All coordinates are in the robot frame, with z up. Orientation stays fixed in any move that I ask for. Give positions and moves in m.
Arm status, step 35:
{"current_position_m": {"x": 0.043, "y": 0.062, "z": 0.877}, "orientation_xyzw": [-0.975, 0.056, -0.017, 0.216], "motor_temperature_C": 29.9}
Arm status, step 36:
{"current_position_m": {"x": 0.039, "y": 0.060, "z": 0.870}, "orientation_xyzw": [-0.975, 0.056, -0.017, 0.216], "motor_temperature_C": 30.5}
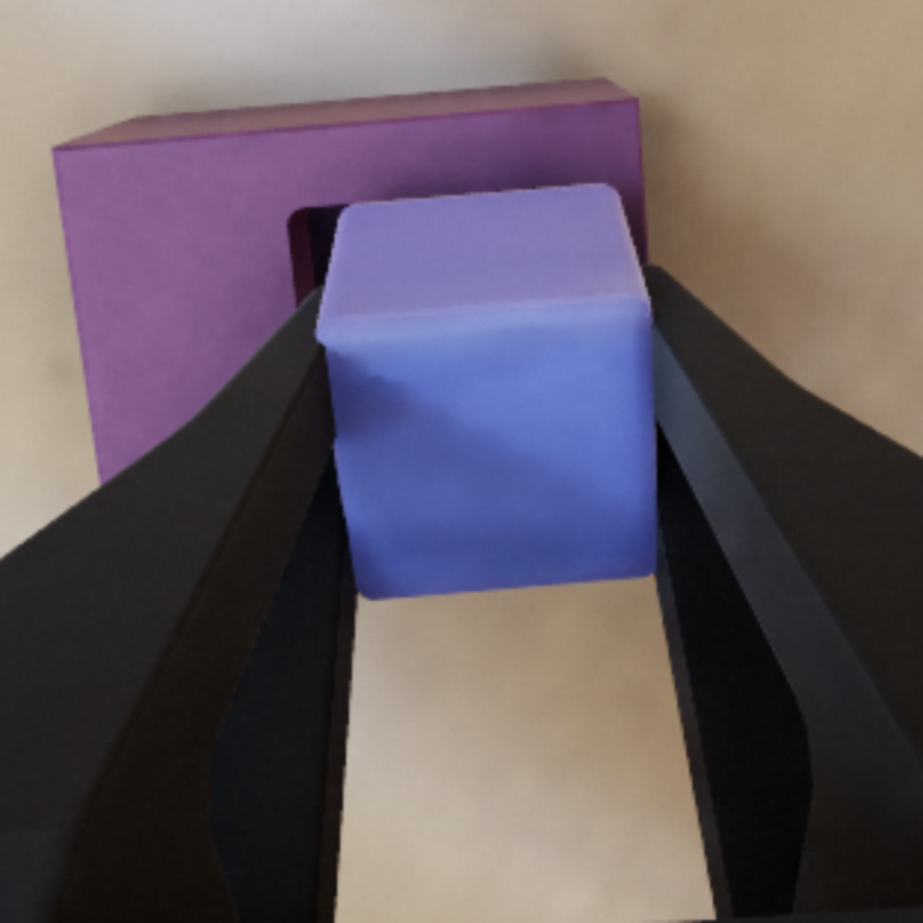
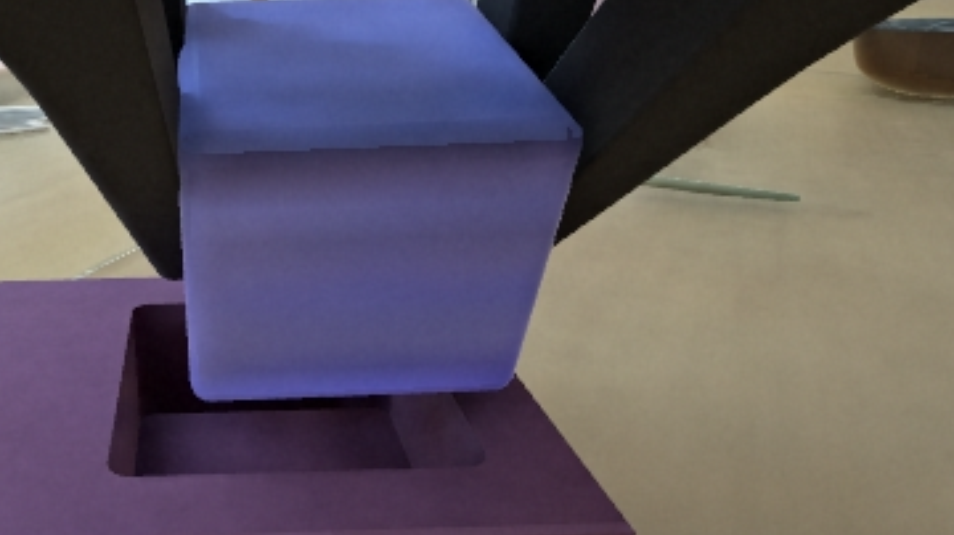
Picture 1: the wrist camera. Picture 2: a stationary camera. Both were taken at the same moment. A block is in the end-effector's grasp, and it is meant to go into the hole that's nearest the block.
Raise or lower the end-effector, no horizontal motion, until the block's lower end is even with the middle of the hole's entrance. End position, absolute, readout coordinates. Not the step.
{"x": 0.039, "y": 0.060, "z": 0.864}
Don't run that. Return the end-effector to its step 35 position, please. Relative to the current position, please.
{"x": 0.004, "y": 0.002, "z": 0.007}
